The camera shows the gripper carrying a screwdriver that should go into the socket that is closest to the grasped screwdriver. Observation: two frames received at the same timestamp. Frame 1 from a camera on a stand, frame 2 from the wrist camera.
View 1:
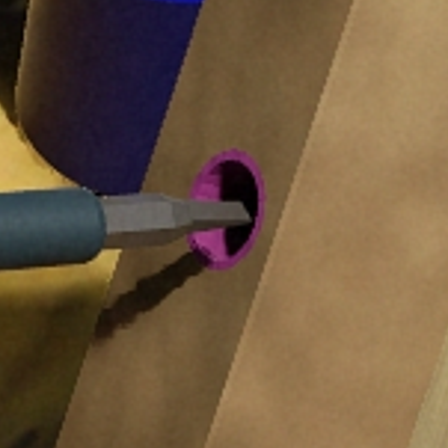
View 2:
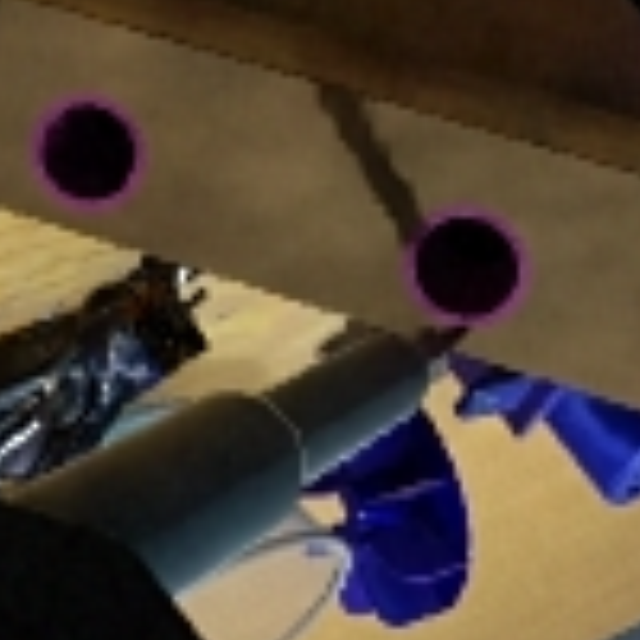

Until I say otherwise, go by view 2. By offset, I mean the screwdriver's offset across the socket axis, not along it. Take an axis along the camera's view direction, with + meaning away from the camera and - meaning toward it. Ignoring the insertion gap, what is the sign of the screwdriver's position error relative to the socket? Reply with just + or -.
+

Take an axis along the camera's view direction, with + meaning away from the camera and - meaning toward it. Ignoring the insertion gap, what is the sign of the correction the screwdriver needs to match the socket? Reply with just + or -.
-
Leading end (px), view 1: (245, 212)
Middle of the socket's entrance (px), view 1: (225, 210)
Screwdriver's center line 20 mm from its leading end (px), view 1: (64, 226)
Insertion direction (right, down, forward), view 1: [0.77, 0.17, 0.61]
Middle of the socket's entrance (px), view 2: (466, 267)
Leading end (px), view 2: (461, 333)
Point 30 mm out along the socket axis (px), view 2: (428, 371)
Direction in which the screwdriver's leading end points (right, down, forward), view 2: [0.47, -0.03, 0.88]
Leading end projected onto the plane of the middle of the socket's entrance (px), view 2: (463, 326)
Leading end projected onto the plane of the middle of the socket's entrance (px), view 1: (263, 216)
